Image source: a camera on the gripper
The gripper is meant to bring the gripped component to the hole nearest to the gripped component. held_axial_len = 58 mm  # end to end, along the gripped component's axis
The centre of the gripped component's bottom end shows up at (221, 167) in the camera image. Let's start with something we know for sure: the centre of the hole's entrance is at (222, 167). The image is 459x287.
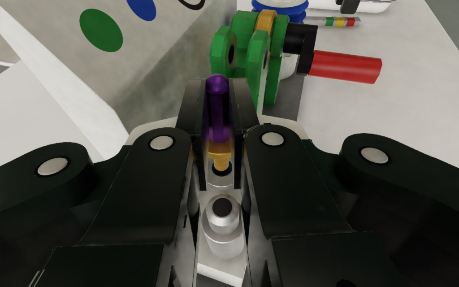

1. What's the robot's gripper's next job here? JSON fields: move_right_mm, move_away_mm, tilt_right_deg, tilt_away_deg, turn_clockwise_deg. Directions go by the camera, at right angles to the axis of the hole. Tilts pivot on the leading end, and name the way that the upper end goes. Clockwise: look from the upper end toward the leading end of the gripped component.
{"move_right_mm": 0.4, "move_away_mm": 5.4, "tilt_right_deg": -2, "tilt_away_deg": -2, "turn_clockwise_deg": 0}

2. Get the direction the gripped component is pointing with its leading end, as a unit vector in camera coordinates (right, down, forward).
[0.00, 0.65, 0.76]

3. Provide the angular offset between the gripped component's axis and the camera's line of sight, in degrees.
34°

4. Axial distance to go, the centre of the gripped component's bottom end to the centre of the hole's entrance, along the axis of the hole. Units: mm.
8 mm

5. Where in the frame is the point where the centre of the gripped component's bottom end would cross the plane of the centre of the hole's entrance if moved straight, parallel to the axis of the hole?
(222, 175)

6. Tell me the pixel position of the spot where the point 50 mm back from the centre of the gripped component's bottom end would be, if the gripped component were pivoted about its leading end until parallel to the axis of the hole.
(214, 98)

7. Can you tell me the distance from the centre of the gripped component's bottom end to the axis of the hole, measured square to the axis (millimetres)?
5 mm
